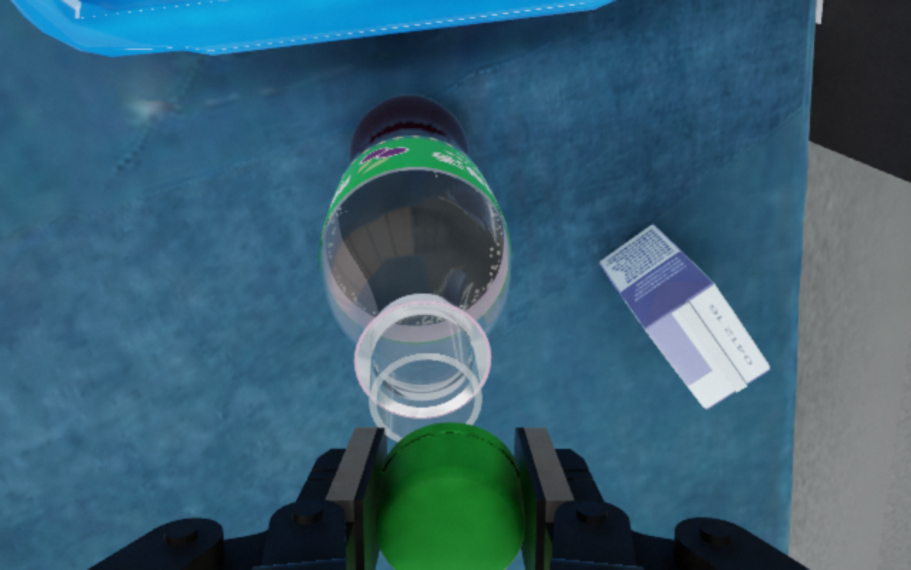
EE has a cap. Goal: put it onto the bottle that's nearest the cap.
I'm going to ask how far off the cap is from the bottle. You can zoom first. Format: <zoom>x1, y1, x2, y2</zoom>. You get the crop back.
<zoom>250, 240, 580, 570</zoom>
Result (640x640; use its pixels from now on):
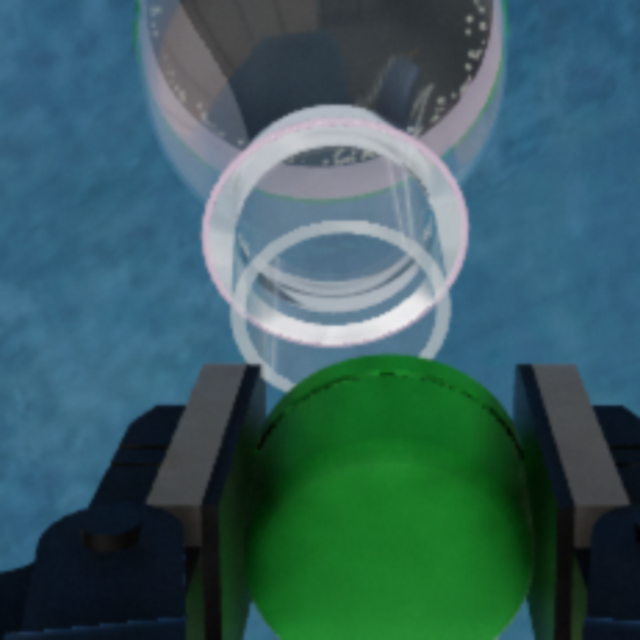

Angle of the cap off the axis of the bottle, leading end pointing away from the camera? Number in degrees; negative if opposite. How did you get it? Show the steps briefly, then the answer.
Leading end at (388, 470)
10 mm back along its center line: (388, 528)
If it were straight, that would be at (395, 535)
The difference has a component of 6.4 px toward the camera
At about 7.17 px/mm, that's 6.4 / 7.17 = 0.9 mm
Its tail end leans asin(0.9 / 10) = 5° that way, so its leading end points away from the camera
So: 5

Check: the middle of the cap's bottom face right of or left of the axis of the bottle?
Right

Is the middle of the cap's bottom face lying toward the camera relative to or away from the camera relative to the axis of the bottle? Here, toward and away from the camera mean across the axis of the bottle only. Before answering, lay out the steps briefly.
Leading end at (388, 470), bottle at (341, 314)
Gap along the axis ≈ 7.9 mm
Pushed straight on, it lands at (383, 425)
Its miss has a component of 113.7 px away from the camera
Scale that way ≈ 7.02 px/mm
Offset = 113.7 / 7.02 = 16.2 mm
So: Away
